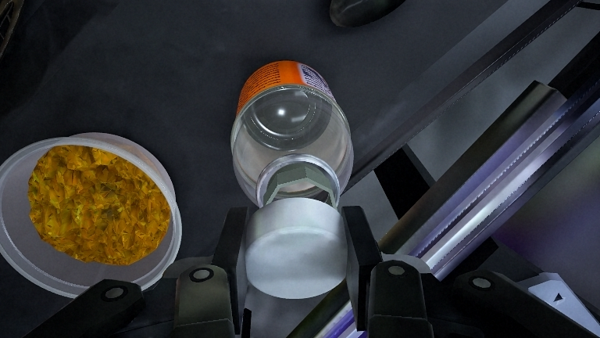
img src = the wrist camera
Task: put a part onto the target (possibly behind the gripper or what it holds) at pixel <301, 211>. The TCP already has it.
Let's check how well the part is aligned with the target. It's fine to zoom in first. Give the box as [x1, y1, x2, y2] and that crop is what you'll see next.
[210, 100, 410, 300]
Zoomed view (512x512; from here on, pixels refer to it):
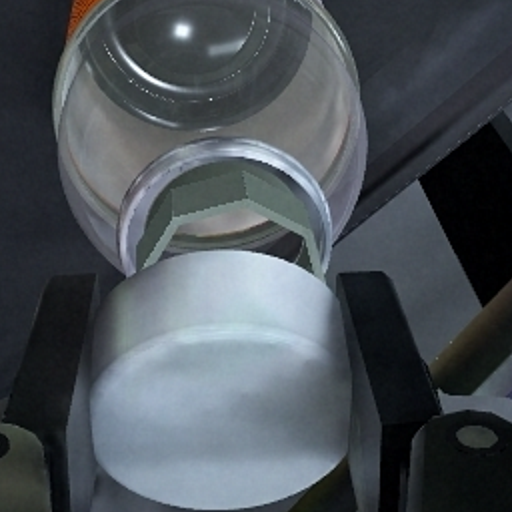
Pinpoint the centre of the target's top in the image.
(233, 286)
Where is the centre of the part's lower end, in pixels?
(218, 346)
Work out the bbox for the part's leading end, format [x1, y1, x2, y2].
[86, 249, 349, 430]
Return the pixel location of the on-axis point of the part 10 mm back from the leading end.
(222, 406)
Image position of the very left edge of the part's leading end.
(86, 359)
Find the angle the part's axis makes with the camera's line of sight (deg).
48
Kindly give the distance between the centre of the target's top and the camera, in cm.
17.7 cm
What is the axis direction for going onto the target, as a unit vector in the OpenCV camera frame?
[-0.06, -0.41, 0.91]
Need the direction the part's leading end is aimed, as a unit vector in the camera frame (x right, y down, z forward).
[-0.05, -0.63, 0.77]
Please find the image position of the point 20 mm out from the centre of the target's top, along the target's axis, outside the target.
(243, 360)
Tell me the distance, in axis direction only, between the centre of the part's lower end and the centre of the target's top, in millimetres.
23
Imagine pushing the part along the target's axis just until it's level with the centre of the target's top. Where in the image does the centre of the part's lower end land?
(209, 261)
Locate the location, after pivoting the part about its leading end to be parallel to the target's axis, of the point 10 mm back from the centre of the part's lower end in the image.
(223, 390)
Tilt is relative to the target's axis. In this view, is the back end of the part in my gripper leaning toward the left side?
Yes
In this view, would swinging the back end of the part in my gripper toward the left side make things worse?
Yes
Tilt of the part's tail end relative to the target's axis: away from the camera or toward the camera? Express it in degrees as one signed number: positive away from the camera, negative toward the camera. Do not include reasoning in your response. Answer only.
15
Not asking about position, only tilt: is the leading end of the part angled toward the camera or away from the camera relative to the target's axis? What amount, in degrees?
15° toward
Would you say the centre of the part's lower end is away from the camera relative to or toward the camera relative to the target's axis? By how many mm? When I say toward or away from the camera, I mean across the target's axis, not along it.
5 mm toward
